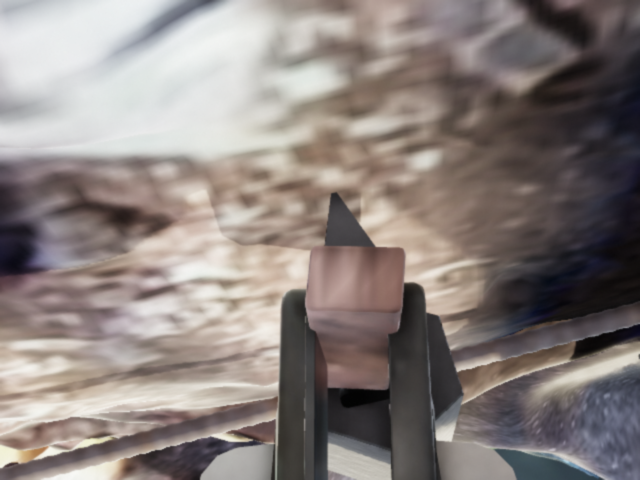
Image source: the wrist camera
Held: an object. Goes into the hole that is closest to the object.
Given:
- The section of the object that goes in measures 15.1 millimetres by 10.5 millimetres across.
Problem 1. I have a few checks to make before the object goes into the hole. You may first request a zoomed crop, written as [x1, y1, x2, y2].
[230, 120, 520, 410]
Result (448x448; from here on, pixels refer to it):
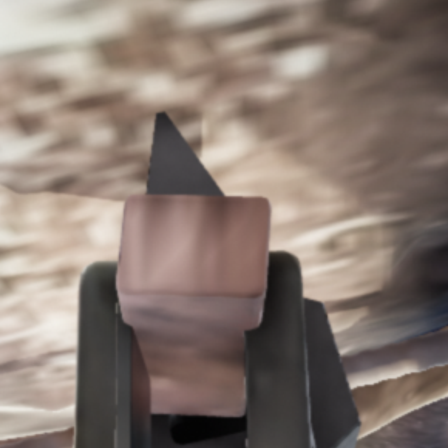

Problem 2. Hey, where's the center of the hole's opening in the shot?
(229, 383)

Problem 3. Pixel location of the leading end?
(194, 381)

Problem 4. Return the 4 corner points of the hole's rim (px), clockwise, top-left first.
(152, 350), (281, 323), (309, 417), (173, 446)

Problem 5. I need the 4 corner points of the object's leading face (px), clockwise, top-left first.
(144, 343), (248, 348), (245, 420), (140, 414)

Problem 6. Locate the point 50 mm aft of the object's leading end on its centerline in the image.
(187, 254)

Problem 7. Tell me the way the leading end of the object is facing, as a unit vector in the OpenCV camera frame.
[0.06, 0.41, 0.91]

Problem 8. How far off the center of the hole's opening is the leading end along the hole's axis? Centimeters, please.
0.3 cm

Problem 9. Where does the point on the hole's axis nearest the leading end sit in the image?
(229, 376)

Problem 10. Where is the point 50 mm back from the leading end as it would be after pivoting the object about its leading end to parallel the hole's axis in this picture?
(177, 194)

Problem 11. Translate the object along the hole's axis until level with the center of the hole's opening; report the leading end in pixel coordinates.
(194, 388)

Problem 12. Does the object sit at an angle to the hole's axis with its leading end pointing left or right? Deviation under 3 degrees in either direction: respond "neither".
neither

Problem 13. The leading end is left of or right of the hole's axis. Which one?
left

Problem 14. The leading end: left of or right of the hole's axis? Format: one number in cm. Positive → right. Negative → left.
-0.5

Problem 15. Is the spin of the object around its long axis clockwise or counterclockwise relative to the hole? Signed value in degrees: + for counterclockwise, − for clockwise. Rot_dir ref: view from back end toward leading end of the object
-15.4

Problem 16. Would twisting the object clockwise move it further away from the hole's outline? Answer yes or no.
Yes

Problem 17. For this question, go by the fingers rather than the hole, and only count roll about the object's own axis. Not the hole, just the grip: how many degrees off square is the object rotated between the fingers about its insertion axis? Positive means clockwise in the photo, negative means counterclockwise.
3.9°

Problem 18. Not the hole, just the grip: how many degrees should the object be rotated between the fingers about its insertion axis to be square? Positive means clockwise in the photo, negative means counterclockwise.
-3.9°

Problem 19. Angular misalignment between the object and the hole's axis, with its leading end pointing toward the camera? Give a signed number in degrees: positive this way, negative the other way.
-7.6

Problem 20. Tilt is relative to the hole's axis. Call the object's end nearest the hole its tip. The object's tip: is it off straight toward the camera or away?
Away, by 7.6°.

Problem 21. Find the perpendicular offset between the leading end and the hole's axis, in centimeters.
0.5 cm
